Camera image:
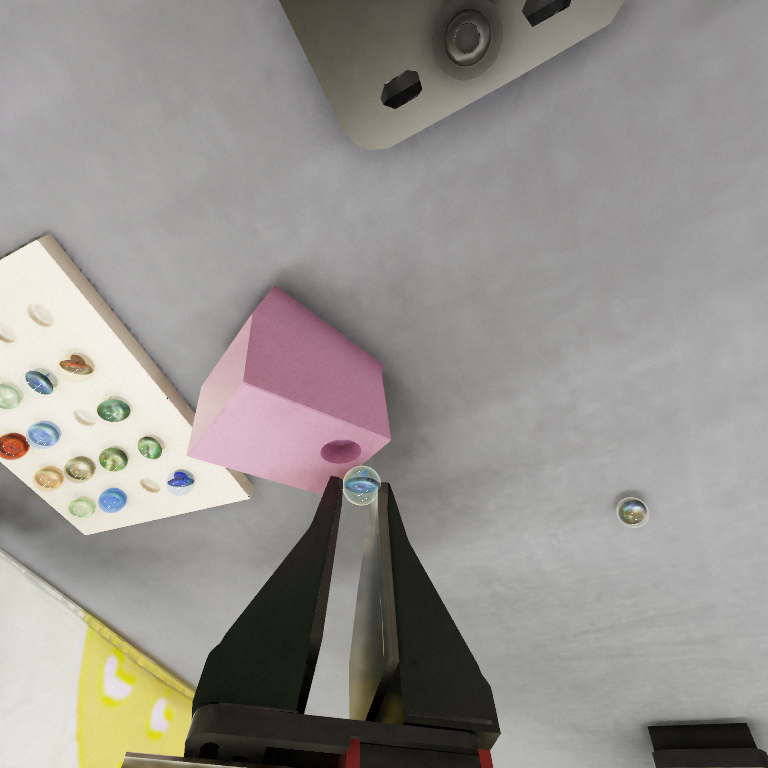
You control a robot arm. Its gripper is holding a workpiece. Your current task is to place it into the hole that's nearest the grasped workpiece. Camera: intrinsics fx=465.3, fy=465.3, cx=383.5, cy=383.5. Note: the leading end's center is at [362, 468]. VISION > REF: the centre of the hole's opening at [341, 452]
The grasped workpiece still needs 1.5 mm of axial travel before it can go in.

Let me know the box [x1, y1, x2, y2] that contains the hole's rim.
[320, 439, 361, 463]
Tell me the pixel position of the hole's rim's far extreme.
[342, 463]
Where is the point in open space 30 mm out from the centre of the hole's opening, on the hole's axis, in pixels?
[345, 531]
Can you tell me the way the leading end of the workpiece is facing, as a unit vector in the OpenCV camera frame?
[-0.01, -0.77, 0.63]
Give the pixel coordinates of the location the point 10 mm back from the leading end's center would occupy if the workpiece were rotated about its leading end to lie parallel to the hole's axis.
[364, 492]
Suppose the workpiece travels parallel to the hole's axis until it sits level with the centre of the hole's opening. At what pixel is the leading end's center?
[361, 464]
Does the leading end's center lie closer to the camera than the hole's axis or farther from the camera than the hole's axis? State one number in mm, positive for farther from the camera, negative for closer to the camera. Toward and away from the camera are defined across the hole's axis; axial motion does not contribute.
9.1
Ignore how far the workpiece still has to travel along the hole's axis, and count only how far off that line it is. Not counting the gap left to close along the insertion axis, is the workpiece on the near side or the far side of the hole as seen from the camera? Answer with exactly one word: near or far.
far
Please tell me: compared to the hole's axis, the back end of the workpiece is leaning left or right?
left
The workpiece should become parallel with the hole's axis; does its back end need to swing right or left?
right
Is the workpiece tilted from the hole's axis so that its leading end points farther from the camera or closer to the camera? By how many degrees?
closer, 4 degrees
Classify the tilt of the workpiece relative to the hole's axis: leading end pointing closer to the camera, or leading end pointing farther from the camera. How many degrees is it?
closer, 4 degrees
